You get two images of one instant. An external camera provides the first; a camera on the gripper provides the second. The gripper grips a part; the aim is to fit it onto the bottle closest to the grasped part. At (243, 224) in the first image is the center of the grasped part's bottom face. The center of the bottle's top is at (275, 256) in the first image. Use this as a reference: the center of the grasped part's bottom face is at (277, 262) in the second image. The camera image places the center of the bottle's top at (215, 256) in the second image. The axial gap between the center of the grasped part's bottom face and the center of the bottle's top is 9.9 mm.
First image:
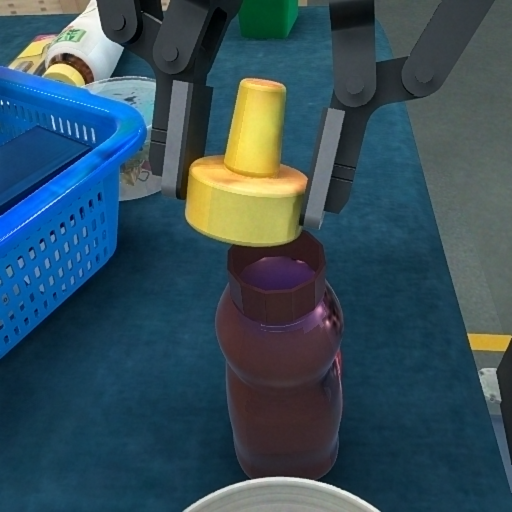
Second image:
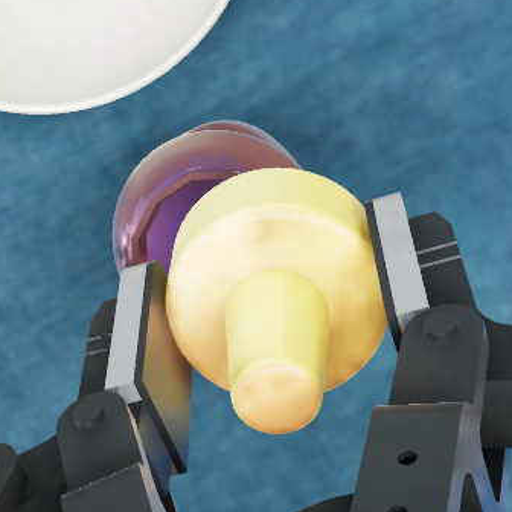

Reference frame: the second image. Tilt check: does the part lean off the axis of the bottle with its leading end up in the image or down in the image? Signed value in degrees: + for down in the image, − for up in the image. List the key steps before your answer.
Leading end at (277, 262)
30 mm back along its center line: (277, 342)
If it were straight, that would be at (276, 276)
The difference has a component of 67.2 px down in the image
At about 5.82 px/mm, that's 67.2 / 5.82 = 11.5 mm
Its rear end leans asin(11.5 / 30) = 23° that way, so its leading end points up in the image
Answer: -23
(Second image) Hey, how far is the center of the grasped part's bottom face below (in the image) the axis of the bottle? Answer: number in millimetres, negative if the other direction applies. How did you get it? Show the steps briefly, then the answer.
Leading end at (277, 262), bottle at (215, 256)
Gap along the axis ≈ 9.9 mm
Pushed straight on, it lands at (277, 258)
Its miss has a component of 0.9 px down in the image
Scale that way ≈ 4.9 px/mm
Offset = 0.9 / 4.9 = 0.2 mm
Answer: +0.2
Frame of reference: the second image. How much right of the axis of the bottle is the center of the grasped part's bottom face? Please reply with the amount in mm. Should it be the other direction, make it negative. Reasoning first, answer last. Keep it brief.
Leading end at (277, 262), bottle at (215, 256)
Gap along the axis ≈ 9.9 mm
Pushed straight on, it lands at (277, 258)
Its miss has a component of 62.7 px right
Scale that way ≈ 4.9 px/mm
Offset = 62.7 / 4.9 = 12.8 mm
Answer: +12.8
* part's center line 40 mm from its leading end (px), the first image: (260, 107)
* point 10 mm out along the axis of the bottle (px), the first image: (274, 235)
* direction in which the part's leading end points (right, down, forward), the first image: [-0.14, 0.90, 0.41]
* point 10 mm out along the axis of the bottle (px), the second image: (212, 260)
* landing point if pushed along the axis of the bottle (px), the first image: (245, 244)
